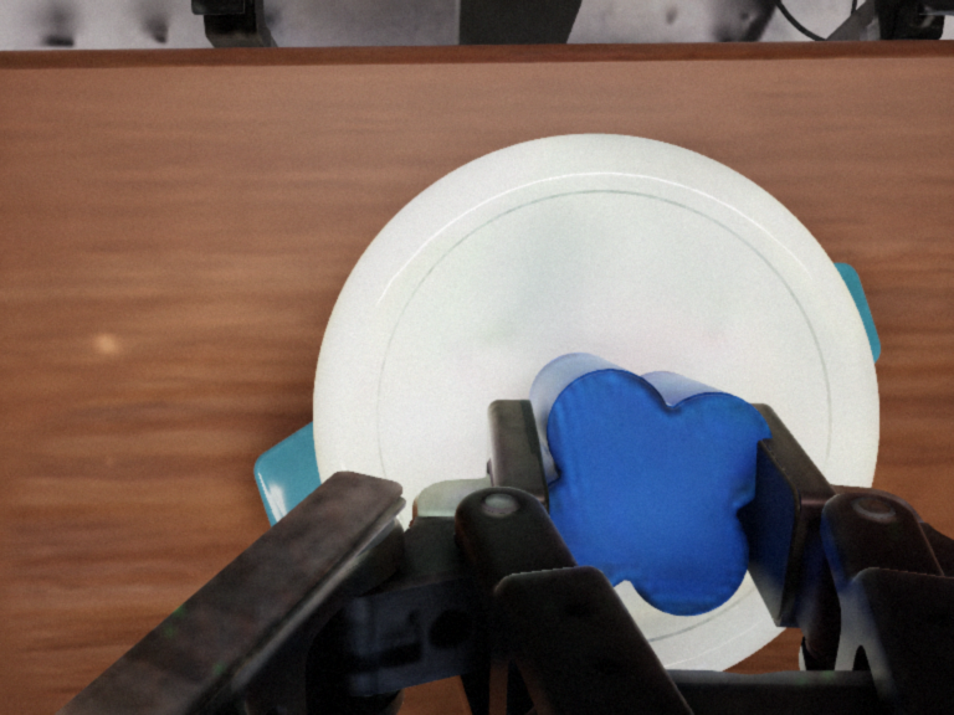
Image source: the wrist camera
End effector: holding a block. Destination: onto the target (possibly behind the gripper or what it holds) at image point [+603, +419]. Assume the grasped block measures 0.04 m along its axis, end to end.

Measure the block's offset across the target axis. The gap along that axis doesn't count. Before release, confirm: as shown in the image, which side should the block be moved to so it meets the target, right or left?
Left
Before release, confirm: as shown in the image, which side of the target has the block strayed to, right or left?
Right
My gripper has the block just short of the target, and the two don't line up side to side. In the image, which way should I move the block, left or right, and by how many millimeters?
Left, 0.9 mm
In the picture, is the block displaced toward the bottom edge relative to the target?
Yes
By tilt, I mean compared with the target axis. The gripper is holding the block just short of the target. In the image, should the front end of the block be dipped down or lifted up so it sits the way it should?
down
